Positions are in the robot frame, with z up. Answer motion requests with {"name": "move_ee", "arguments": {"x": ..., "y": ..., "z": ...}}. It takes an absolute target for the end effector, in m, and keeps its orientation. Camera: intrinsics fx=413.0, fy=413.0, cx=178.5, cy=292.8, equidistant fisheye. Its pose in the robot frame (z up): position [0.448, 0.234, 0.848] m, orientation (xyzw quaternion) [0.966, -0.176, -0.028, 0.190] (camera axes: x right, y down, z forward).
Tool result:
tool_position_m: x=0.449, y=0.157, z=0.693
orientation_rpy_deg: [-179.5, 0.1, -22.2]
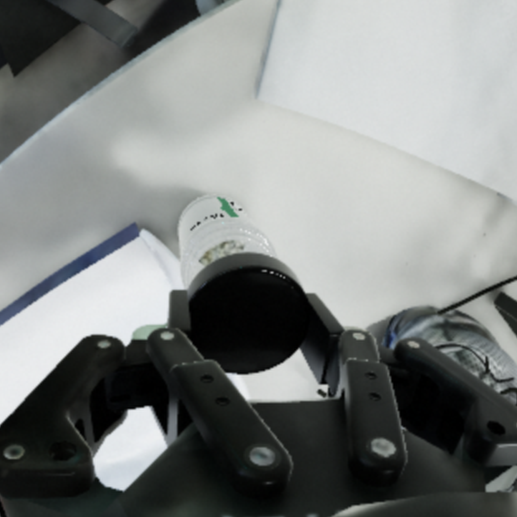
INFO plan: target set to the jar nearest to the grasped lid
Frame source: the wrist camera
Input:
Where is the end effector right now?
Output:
x=0.449, y=0.157, z=0.693
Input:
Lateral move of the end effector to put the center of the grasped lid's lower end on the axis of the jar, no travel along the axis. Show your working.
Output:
Now at x=0.449, y=0.157, z=0.693
Move by x=0.000, y=0.004, z=0.000
x: 0.449 + 0.000 = 0.449
y: 0.157 + 0.004 = 0.161
z: 0.693 + 0.000 = 0.693
Answer: {"name": "move_ee", "arguments": {"x": 0.449, "y": 0.161, "z": 0.693}}
